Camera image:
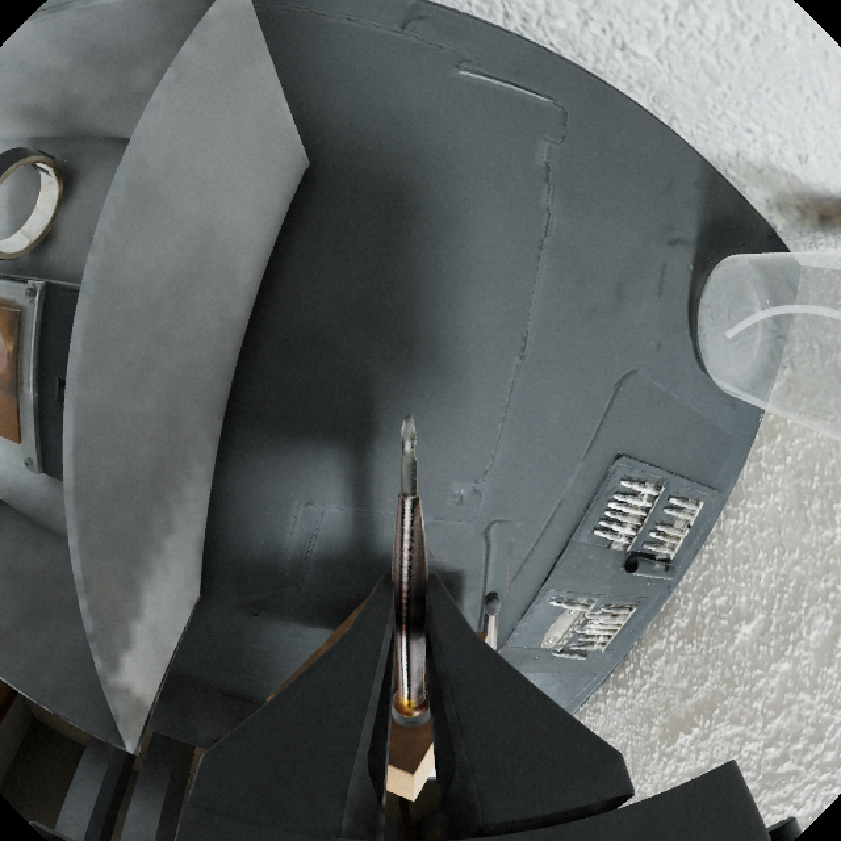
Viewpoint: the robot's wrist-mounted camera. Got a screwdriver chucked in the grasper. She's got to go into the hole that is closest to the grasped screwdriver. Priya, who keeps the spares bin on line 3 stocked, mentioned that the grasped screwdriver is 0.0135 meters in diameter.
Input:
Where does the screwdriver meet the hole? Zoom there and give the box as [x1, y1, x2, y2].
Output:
[320, 620, 480, 780]
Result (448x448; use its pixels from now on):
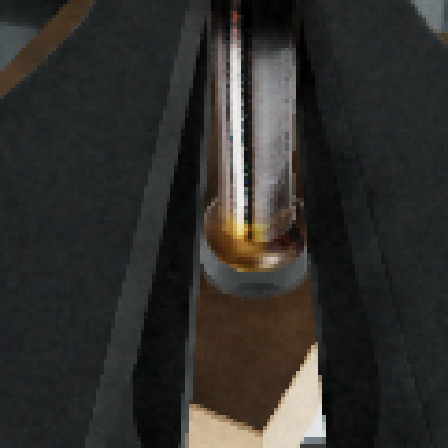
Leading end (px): [257, 236]
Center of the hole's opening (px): [256, 249]
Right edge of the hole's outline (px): [313, 248]
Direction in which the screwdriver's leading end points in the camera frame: [-0.01, 0.96, 0.27]
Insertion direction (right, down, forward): [-0.01, 0.96, 0.28]
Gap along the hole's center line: 1.0 mm
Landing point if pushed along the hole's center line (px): [257, 239]

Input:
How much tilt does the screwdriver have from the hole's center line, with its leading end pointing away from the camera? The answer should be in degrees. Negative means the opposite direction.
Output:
-1

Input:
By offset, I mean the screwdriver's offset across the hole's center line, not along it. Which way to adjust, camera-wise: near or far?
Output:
Near.

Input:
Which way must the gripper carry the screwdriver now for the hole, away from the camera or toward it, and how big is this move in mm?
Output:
Toward the camera, 1.5 mm.
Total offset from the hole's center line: 1.5 mm
